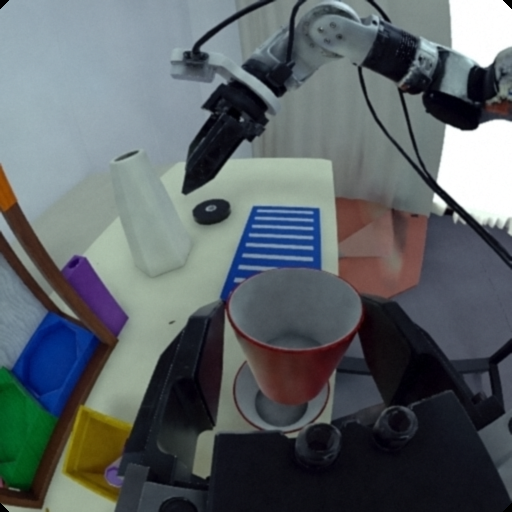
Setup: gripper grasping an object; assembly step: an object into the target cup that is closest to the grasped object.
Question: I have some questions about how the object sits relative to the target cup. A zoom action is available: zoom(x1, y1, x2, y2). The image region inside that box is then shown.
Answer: zoom(160, 270, 400, 510)
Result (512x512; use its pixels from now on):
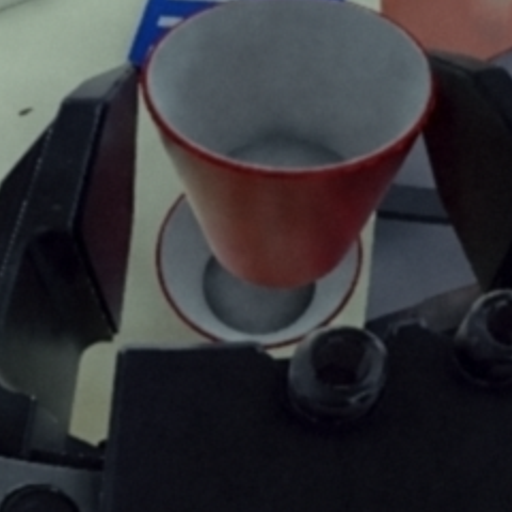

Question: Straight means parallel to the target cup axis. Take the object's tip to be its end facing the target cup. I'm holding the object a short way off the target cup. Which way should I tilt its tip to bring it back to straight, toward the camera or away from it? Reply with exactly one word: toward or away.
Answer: away

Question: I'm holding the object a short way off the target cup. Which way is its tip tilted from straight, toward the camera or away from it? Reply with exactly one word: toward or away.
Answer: toward

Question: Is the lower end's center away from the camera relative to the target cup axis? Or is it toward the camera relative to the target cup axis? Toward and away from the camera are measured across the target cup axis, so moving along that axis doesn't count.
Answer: Away
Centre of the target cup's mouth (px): (259,250)
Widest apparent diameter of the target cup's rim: 194 px
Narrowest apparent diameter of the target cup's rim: 176 px
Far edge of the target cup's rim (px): (263,165)
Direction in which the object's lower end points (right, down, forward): [0.06, 0.90, 0.44]
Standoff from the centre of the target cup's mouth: 11.2 mm
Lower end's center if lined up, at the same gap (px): (258,237)
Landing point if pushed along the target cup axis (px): (279,241)
